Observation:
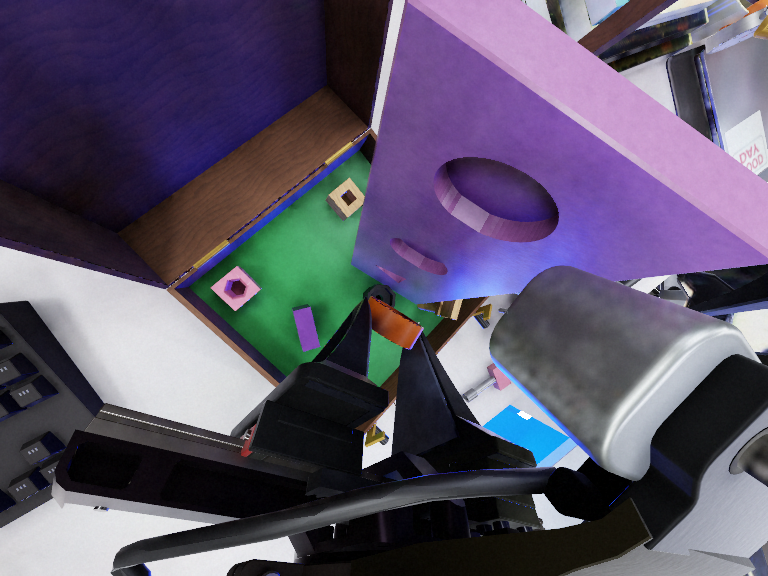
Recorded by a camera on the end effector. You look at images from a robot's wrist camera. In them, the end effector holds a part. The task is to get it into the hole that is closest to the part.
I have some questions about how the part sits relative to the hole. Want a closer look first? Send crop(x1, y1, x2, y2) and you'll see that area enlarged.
crop(310, 200, 460, 350)
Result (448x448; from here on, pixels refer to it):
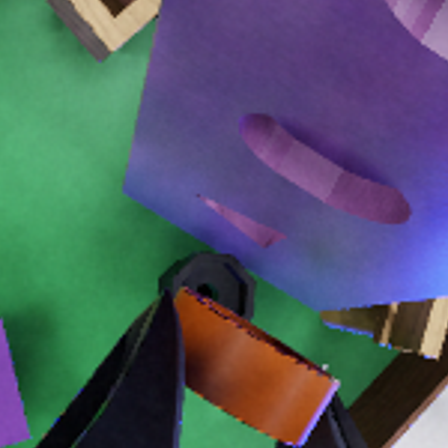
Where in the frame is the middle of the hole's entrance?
[322, 171]
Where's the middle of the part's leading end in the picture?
[260, 333]
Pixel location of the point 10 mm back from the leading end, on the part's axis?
[231, 381]
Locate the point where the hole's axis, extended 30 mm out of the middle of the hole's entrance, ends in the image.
[238, 314]
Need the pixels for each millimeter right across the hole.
5.6
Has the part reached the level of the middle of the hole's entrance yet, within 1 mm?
No
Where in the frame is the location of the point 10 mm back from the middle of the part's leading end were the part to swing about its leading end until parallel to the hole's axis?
[232, 382]
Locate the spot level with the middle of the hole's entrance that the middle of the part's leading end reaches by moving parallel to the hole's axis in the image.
[343, 191]
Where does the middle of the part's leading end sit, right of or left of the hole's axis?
Right
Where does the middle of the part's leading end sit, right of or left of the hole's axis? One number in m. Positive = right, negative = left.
+0.0051
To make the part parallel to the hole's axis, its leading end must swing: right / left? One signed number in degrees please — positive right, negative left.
-1
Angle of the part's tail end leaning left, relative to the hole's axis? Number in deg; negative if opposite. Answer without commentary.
+1
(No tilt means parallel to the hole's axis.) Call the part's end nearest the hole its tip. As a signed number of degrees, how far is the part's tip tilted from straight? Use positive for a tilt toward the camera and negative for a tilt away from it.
+9°
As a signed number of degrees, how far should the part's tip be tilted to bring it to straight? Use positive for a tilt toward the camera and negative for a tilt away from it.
-9°
